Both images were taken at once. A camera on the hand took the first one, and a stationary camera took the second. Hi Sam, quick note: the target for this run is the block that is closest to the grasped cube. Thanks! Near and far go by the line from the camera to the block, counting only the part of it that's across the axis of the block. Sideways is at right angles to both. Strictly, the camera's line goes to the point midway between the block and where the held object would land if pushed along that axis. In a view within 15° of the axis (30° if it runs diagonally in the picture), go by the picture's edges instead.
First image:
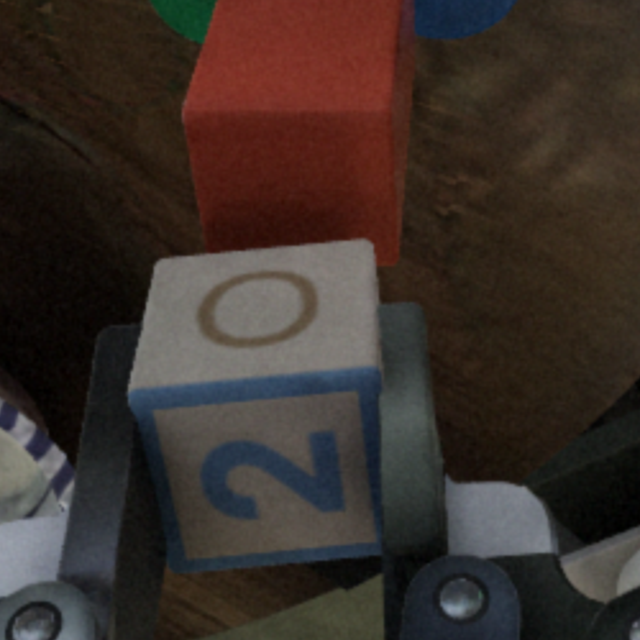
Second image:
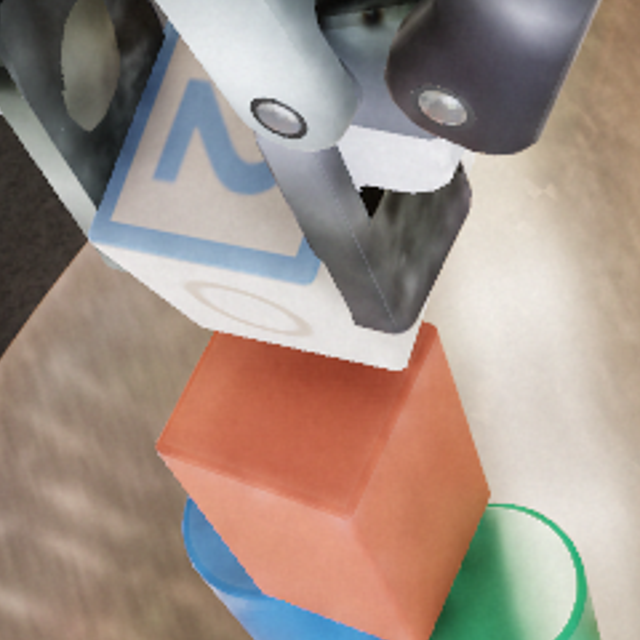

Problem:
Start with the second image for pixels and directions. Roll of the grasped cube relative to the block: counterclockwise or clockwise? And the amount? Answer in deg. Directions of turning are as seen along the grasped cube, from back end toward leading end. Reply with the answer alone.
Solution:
3° counterclockwise
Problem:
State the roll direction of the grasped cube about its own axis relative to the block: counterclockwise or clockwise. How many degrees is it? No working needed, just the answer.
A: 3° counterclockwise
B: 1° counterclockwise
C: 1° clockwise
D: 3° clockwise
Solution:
A
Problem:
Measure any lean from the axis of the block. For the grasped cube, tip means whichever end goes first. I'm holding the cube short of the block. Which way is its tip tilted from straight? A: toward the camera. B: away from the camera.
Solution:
B
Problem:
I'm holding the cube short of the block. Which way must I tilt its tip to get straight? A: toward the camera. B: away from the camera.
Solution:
A
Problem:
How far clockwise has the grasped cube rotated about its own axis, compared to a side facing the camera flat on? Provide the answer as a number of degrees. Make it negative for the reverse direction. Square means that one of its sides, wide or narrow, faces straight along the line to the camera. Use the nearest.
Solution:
-30
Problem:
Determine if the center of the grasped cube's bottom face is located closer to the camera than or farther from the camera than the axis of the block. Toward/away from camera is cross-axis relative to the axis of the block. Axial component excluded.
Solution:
farther
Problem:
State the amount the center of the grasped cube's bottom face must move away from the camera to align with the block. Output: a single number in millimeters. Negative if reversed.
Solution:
-9.3
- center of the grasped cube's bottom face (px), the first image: (277, 334)
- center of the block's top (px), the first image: (293, 193)
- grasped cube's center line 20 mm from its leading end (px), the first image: (272, 423)
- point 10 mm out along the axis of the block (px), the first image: (285, 239)
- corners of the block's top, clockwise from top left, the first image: (177, 109), (392, 110), (399, 269), (205, 266)
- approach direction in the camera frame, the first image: [0.07, -0.63, 0.77]
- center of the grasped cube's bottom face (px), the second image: (337, 241)
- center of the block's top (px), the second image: (294, 385)
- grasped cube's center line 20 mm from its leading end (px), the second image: (274, 176)
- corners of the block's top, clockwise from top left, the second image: (245, 262), (440, 322), (348, 520), (149, 448)
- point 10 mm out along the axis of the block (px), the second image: (276, 351)
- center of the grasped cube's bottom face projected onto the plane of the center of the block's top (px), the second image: (357, 290)
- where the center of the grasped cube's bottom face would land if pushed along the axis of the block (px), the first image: (288, 272)
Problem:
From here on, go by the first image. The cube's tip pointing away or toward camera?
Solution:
away
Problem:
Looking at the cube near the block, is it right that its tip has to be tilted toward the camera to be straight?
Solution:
Yes
